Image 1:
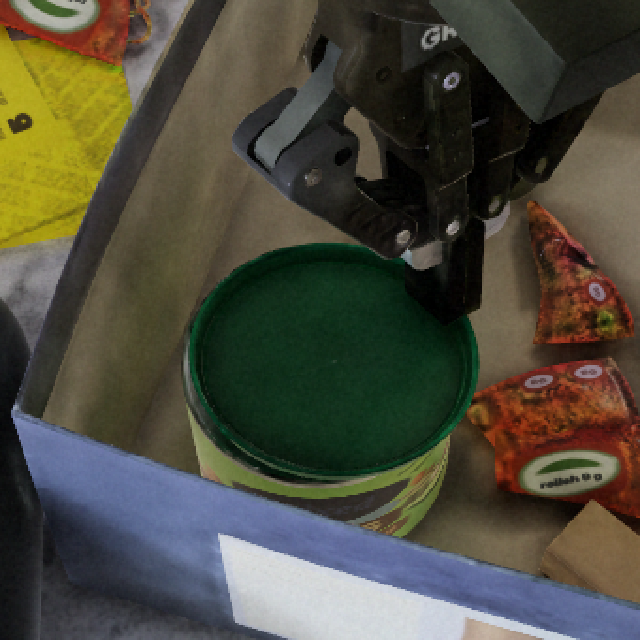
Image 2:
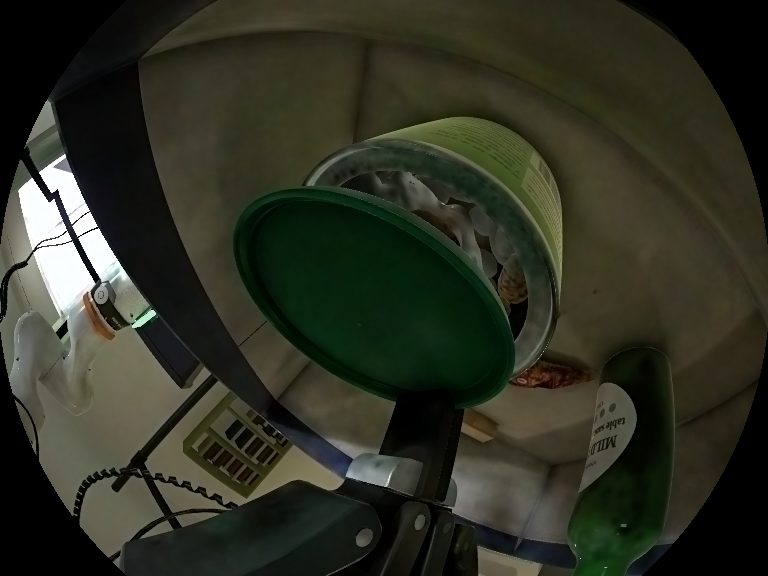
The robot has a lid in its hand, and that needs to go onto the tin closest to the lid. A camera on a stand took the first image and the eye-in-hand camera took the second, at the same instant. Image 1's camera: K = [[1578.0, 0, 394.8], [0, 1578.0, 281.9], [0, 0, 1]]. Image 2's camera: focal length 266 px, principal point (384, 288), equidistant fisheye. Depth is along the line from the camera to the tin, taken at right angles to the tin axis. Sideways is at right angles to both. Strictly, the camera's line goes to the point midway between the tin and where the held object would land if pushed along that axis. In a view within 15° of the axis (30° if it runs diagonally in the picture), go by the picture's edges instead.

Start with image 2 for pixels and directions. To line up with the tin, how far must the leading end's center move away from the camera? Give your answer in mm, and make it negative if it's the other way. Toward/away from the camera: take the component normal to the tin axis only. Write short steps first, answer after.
Image 2: leading end at (361, 321), tin at (400, 296)
Image 1: leading end at (334, 363), tin at (319, 357)
Let g be the gap along the axis, d the offset away from image 2's camera, and s the offset to the right in image 2
s ≈ -4.0 mm
In image 2 it looks 12.7 mm out along the axis: 0.79 g + 0.61 d + 0.02 s = 12.7
In image 1 it looks -1.9 mm out along the axis: 0.49 g - 0.48 d + 0.73 s = -1.9
Solving: g = 10.0 mm, d = 8.0 mm
Final answer: -8.0

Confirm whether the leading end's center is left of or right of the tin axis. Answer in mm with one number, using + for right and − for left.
-4.0

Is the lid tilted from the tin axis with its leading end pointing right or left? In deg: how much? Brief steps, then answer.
Leading end at (361, 321)
10 mm back along its center line: (344, 348)
If it were straight, that would be at (340, 345)
The difference has a component of 5.2 px right
At about 3.67 px/mm, that's 5.2 / 3.67 = 1.4 mm
Its back end leans asin(1.4 / 10) = 8° that way, so its leading end points left
Final answer: Left, 8°
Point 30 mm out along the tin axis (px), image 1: (316, 308)
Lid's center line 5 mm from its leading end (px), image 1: (335, 353)
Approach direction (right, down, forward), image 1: [-0.02, 0.53, 0.85]
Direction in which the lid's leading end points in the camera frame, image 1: [-0.09, 0.63, 0.77]
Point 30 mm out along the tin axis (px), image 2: (334, 376)
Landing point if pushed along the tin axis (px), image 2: (379, 300)
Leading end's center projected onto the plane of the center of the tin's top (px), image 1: (334, 378)

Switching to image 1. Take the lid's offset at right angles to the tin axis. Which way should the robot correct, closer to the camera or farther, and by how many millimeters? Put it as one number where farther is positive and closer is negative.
+7.7 mm

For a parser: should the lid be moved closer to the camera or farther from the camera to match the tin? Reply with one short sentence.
It should be moved farther from the camera.
